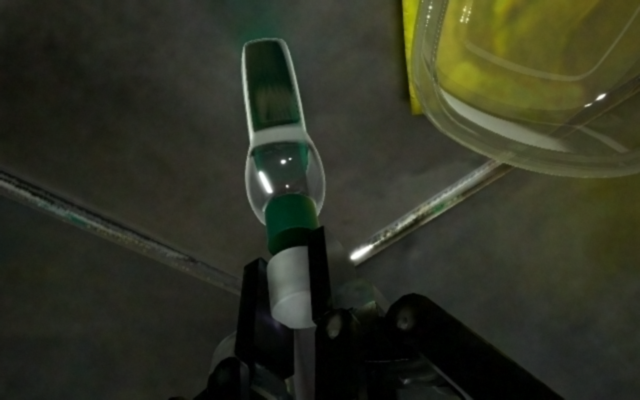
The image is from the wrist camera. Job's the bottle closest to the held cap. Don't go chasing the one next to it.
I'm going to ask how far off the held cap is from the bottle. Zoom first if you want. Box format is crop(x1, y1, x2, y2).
crop(210, 180, 360, 330)
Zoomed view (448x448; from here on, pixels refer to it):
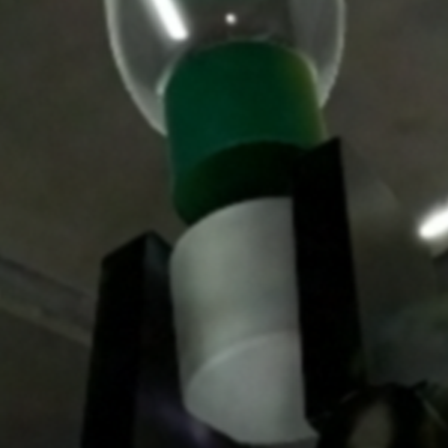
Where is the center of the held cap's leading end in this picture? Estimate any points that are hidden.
(263, 257)
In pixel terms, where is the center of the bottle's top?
(255, 190)
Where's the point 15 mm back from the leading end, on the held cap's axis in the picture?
(281, 364)
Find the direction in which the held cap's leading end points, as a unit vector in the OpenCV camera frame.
[-0.17, -0.69, 0.71]
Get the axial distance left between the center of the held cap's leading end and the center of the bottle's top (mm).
7.1 mm
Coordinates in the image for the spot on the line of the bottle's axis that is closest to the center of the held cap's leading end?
(262, 237)
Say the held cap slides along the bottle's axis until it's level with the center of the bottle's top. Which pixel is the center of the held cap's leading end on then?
(256, 211)
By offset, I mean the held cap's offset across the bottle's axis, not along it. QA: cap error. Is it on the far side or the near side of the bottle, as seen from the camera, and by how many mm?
Far side, 4.1 mm
